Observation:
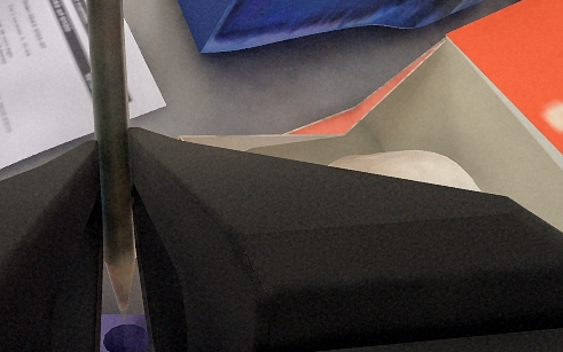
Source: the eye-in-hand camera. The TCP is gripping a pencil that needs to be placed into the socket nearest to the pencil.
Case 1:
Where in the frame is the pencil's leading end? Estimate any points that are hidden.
(124,324)
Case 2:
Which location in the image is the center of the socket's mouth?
(126,338)
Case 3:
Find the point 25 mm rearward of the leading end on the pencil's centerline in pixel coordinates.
(117,220)
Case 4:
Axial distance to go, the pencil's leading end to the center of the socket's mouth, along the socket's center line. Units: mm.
1 mm
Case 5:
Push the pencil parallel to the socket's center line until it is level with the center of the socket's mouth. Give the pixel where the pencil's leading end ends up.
(124,329)
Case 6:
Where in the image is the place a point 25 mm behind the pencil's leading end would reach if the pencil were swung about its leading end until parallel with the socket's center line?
(117,221)
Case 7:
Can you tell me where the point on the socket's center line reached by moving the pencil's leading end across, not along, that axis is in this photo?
(125,334)
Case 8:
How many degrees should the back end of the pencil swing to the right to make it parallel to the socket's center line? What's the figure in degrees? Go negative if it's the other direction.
0
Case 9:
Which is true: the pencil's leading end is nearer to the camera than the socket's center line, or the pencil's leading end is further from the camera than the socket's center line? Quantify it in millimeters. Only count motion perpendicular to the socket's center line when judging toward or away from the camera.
further, 3 mm
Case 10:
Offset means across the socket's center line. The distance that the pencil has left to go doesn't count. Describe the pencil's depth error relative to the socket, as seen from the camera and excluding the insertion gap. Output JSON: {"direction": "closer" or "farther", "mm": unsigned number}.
{"direction": "farther", "mm": 3}
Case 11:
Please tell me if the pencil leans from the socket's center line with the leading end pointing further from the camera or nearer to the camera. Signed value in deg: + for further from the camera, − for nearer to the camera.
-1
